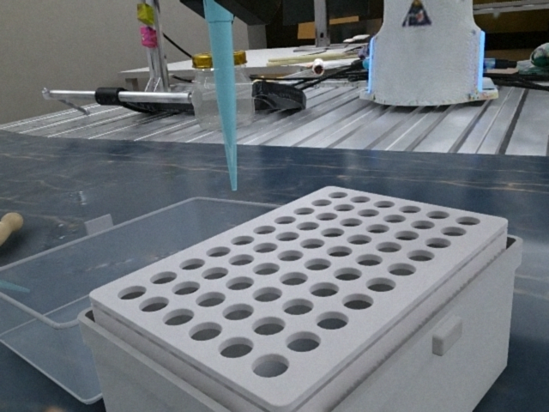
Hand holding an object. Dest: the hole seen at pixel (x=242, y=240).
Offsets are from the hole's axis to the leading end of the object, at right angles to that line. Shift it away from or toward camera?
Toward
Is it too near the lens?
No
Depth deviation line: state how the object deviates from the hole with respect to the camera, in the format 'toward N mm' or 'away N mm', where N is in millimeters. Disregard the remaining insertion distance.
away 7.6 mm
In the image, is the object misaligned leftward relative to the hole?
Yes
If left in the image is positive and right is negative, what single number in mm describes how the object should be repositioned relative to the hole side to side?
-0.7 mm
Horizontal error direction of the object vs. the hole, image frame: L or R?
L
